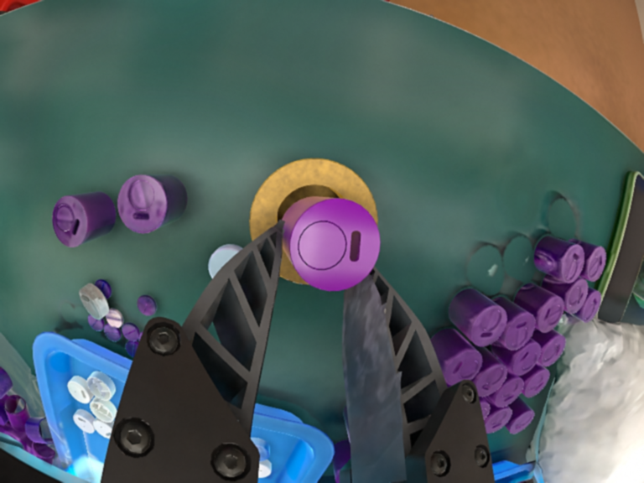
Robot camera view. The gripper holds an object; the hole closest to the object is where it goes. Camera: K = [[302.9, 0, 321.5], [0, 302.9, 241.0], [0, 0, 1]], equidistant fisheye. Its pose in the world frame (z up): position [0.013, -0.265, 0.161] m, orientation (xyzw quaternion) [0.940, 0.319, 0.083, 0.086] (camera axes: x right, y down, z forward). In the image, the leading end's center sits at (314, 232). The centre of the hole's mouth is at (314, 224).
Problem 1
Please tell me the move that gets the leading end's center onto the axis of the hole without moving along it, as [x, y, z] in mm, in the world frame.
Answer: [-1.1, 2.0, 0.0]
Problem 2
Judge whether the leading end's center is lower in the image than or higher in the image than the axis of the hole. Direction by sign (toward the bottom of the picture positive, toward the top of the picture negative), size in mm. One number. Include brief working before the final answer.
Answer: Leading end at (314, 232), hole at (314, 224)
Gap along the axis ≈ 5.6 mm
Pushed straight in, it lands at (313, 229)
Its miss has a component of 5.5 px toward the bottom of the picture
Scale that way ≈ 2.47 px/mm
Offset = 5.5 / 2.47 = 2.2 mm
Answer: 2.2
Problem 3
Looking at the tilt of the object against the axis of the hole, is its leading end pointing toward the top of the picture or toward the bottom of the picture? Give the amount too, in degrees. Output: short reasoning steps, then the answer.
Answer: Leading end at (314, 232)
30 mm back along its center line: (337, 246)
If it were straight, that would be at (323, 251)
The difference has a component of 5.2 px toward the top of the picture
At about 3.39 px/mm, that's 5.2 / 3.39 = 1.5 mm
Its back end leans asin(1.5 / 30) = 3° that way, so its leading end points toward the bottom of the picture
Answer: Down, 3°
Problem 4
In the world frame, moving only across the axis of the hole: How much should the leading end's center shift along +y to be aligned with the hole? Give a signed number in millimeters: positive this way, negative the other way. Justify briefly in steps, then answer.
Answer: Move right ≈ 0.4 mm, along [0.79, 0.62, 0.00]
Move toward the bottom of the picture ≈ -2.2 mm, along [0.62, -0.79, 0.00]
y: 0.4 × 0.62 + -2.2 × -0.79 = 2.0 mm
Answer: 2.0
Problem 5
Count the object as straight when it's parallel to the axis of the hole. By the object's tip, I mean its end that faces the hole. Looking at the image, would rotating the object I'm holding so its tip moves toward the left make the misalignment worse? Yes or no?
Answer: Yes
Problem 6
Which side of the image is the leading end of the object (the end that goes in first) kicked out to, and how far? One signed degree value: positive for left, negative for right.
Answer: 8°
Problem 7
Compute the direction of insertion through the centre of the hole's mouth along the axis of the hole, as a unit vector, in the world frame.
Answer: [0.00, 0.00, -1.00]
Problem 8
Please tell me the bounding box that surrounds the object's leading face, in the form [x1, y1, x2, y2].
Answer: [279, 196, 348, 266]
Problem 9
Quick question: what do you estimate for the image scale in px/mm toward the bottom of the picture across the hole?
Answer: 2.5
